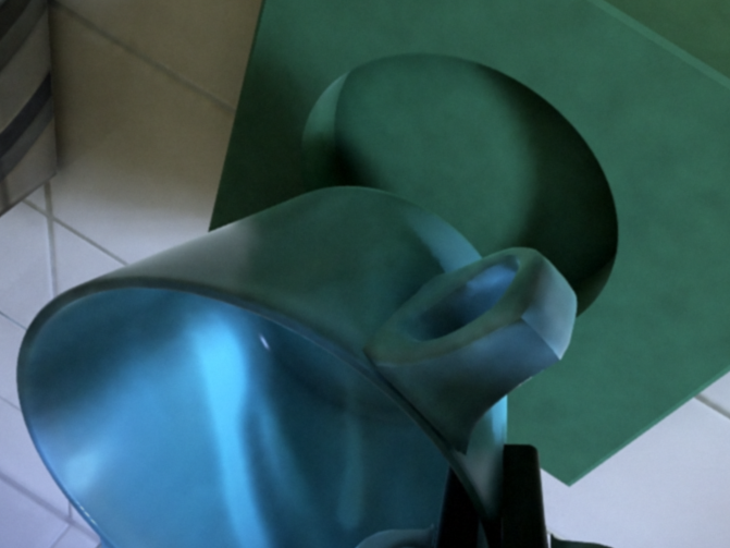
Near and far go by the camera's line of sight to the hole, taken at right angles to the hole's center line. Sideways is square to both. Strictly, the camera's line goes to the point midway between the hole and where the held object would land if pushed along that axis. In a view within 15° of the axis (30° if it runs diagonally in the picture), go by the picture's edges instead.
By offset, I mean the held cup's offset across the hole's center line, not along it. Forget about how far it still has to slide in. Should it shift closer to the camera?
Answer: Yes

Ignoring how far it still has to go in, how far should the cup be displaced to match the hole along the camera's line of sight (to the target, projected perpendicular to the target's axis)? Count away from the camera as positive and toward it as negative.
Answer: -26 mm

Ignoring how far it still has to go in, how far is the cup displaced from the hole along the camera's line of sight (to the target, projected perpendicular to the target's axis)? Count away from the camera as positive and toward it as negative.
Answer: +26 mm

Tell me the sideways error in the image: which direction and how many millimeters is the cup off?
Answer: Left, 1 mm

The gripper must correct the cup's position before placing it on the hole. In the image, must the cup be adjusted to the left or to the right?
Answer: To the right

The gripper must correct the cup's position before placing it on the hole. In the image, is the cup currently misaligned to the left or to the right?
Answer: To the left

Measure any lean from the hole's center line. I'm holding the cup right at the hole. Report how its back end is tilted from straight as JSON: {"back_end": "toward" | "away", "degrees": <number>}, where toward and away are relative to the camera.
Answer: {"back_end": "toward", "degrees": 9}

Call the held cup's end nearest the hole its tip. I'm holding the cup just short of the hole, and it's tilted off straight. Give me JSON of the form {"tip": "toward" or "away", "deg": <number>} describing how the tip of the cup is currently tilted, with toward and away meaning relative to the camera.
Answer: {"tip": "away", "deg": 9}
